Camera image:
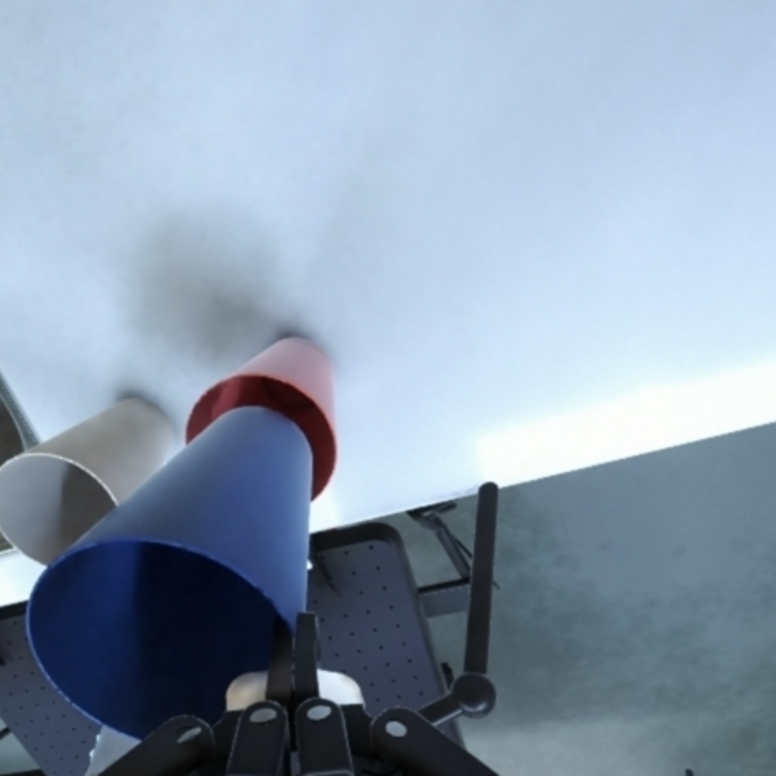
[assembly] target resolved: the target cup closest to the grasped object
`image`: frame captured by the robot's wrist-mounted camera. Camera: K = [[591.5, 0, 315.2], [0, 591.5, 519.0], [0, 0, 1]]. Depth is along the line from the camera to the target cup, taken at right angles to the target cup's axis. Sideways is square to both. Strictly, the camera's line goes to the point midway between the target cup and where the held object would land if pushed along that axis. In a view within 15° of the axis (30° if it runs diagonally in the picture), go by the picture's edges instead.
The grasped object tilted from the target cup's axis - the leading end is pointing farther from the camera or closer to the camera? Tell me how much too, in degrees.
0 deg

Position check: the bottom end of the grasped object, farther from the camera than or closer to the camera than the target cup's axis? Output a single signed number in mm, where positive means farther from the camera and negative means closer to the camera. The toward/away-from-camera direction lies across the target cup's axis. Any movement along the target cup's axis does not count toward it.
-8.2

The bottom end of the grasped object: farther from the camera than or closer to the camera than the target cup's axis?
Closer
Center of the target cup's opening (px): (260,449)
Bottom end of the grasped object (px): (258,457)
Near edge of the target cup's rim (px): (291,384)
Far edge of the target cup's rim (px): (232,507)
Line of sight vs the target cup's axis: 26 deg
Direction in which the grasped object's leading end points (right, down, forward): [0.12, -0.51, 0.85]
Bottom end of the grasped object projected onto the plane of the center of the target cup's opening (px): (266,439)
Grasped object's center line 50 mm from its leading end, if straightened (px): (237,500)
